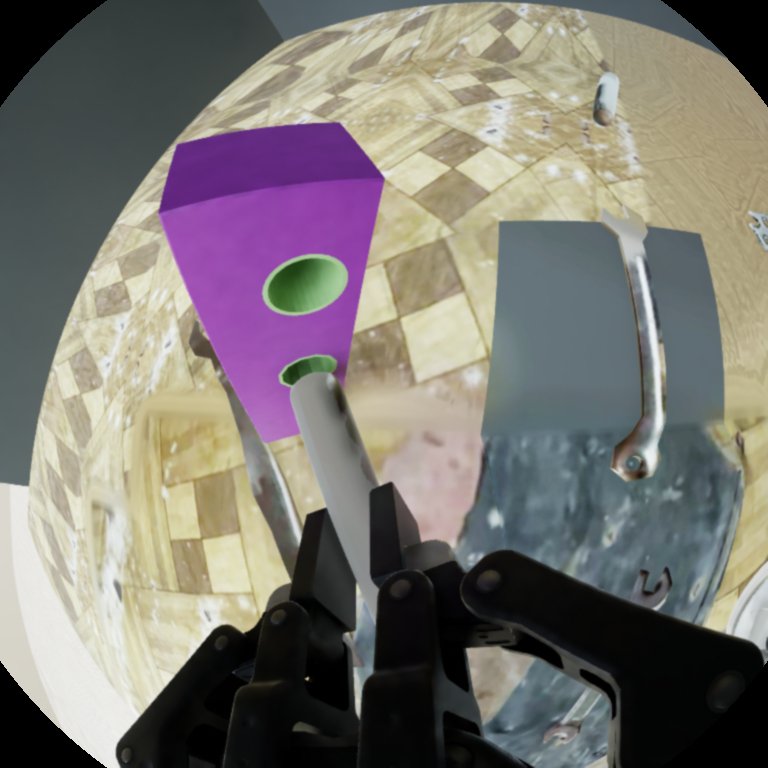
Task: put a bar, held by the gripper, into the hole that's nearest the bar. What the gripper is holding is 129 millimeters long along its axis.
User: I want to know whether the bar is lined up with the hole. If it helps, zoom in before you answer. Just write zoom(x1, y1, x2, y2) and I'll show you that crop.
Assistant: zoom(210, 280, 460, 530)
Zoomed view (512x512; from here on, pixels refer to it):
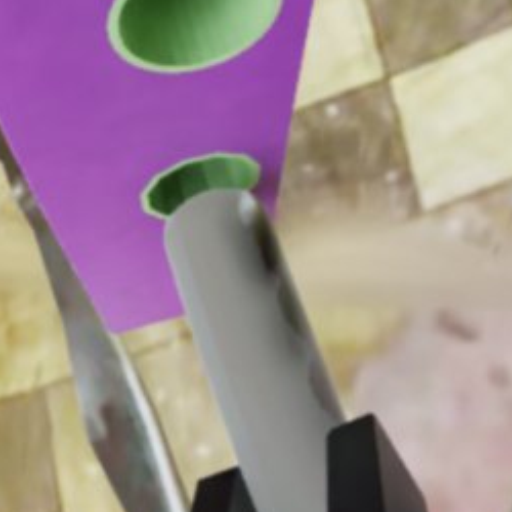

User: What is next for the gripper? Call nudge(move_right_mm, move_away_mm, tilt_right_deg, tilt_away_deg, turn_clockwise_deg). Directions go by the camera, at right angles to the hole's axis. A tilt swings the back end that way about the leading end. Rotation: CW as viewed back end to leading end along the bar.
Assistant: nudge(-0.3, 0.4, -1, -4, 0)
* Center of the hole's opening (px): [201, 188]
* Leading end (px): [205, 197]
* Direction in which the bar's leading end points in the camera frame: [-0.36, -0.89, 0.28]
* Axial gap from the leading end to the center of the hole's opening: 0.23 cm
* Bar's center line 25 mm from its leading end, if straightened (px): [246, 325]
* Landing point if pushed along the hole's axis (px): [202, 186]
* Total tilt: 4°
